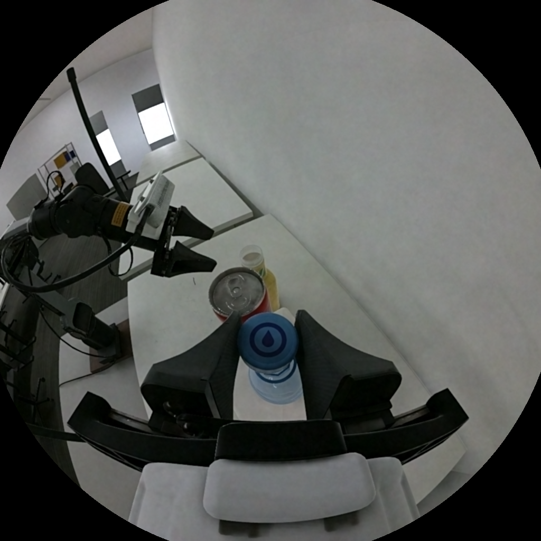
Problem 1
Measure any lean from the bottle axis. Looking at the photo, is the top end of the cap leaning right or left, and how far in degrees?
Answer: Right, 8.0°
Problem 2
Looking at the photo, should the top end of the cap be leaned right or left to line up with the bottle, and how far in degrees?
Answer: Left, 8.0°
